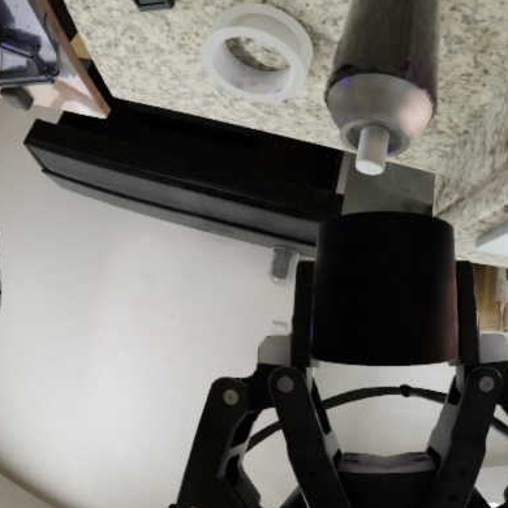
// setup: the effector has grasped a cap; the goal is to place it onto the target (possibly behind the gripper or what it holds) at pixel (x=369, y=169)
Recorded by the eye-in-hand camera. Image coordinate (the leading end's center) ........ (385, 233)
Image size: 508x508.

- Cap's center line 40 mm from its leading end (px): (384, 340)
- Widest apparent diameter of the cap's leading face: 136 px
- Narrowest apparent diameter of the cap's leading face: 39 px
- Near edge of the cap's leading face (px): (391, 210)
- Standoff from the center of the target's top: 25 mm
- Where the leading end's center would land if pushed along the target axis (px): (393, 173)
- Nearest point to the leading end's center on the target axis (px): (360, 229)
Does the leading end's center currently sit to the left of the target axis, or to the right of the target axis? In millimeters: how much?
Right, 10 mm
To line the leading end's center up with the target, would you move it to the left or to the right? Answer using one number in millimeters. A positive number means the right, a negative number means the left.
-10
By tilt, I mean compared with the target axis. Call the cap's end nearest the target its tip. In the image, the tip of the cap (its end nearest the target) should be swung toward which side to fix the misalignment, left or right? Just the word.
right
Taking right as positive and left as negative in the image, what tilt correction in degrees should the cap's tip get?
6°
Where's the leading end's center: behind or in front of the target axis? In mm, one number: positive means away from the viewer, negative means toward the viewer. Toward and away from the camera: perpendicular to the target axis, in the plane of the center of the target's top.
1
